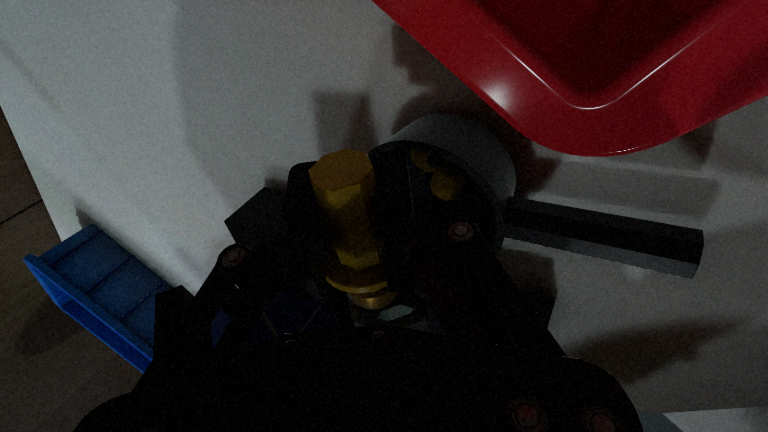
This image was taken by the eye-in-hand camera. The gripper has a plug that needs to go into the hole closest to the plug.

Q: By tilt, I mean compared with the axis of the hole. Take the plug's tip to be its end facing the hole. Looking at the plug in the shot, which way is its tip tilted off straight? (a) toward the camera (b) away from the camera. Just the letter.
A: b
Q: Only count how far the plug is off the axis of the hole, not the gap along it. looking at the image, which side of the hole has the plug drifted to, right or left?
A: left
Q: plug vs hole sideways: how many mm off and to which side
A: 4.4 mm, left
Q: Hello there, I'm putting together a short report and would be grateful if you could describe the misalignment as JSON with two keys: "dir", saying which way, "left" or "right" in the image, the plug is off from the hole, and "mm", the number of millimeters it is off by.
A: {"dir": "left", "mm": 4.4}
